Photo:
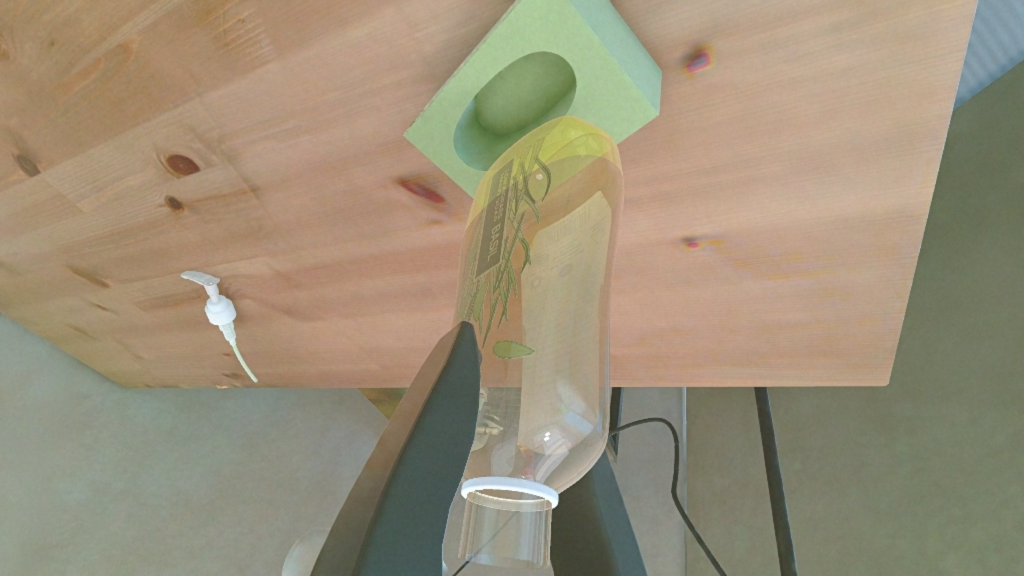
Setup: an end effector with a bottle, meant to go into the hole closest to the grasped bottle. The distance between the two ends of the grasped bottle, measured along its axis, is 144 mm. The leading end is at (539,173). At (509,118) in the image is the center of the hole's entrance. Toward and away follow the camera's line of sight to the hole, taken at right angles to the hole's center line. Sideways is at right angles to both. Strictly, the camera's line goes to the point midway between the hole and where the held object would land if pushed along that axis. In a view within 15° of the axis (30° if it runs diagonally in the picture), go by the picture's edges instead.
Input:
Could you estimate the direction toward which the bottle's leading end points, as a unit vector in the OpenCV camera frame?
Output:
[0.10, -0.79, 0.60]
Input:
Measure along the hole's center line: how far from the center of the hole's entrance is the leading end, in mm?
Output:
40.4 mm
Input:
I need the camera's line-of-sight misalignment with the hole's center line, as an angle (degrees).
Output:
30.6
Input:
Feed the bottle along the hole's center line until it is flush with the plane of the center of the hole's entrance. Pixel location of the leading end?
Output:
(556,126)
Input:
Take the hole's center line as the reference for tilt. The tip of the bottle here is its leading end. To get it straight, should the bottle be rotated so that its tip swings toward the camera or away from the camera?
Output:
Away from the camera
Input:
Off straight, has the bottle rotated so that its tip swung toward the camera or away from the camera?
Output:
Toward the camera
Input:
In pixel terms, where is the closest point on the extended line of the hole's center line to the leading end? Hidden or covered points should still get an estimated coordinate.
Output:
(487,162)
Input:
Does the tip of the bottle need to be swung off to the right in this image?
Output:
Yes.
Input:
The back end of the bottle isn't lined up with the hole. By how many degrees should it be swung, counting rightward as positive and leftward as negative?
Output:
-9.0°
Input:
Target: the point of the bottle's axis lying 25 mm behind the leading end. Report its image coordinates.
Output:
(535,213)
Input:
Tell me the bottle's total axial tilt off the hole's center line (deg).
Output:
9.2
